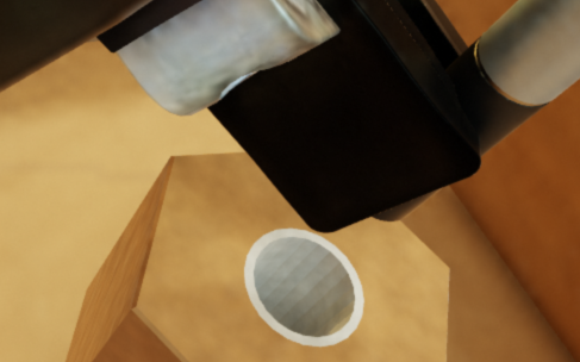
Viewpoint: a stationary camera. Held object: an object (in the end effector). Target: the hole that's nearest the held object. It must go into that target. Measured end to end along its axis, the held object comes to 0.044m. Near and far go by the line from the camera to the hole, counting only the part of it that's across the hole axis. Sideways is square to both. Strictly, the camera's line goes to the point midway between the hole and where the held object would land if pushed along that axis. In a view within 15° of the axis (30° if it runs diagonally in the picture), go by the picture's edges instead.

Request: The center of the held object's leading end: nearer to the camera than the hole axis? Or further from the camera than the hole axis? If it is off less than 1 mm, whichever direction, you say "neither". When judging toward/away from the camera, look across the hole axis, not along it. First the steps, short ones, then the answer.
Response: Leading end at (378, 188), hole at (304, 285)
Gap along the axis ≈ 17.7 mm
Pushed straight in, it lands at (312, 254)
Its miss has a component of 27.9 px further from the camera
Scale that way ≈ 5.32 px/mm
Offset = 27.9 / 5.32 = 5.2 mm
So: Further
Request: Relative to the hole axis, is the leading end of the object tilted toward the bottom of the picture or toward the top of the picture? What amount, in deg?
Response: 3° up
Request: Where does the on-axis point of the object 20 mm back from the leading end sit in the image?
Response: (479, 98)
